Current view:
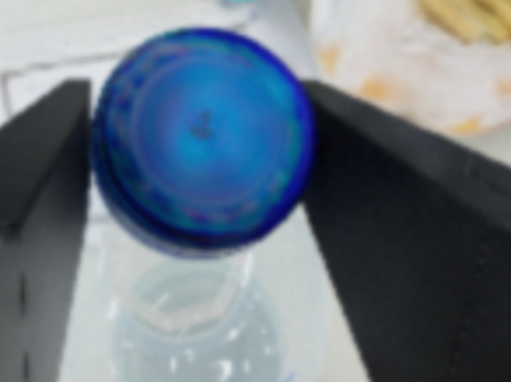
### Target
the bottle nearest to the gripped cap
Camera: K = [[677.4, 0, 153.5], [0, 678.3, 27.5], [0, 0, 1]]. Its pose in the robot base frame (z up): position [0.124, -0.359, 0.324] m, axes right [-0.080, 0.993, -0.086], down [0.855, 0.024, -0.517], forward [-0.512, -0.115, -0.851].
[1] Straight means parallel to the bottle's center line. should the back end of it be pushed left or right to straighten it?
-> left
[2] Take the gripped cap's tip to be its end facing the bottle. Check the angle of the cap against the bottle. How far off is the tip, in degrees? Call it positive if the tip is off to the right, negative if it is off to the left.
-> -8°
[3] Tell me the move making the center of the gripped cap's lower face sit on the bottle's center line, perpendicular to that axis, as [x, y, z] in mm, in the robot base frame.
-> [8.0, -4.1, 0.0]
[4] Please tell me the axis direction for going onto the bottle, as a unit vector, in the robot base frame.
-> [0.00, 0.00, -1.00]
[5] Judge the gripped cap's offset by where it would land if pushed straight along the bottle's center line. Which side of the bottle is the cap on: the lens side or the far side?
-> the far side
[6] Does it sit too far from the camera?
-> Yes.
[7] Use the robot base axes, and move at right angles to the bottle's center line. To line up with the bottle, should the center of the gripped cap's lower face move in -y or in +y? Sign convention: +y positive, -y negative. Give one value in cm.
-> -0.4
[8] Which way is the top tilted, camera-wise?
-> Toward the camera.
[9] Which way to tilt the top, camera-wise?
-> Away from the camera.
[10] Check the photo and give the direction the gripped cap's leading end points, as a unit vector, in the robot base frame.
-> [-0.14, -0.17, -0.98]
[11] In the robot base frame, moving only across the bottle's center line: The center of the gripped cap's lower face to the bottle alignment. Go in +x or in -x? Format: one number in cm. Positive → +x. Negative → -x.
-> 0.8
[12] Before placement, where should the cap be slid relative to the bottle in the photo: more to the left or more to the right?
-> It should be slid more to the left.
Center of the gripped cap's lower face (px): (193, 152)
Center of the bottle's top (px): (174, 243)
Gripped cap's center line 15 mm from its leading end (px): (207, 129)
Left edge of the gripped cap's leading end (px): (91, 167)
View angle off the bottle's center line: 14 deg
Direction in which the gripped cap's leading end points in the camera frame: [-0.07, 0.38, 0.92]
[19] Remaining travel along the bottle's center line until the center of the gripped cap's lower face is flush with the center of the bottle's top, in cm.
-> Hard to tell when looking along the axis: roughly 2.3 to 3.7 cm. A side view would help.
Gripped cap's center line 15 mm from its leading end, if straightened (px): (189, 114)
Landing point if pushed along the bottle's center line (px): (198, 201)
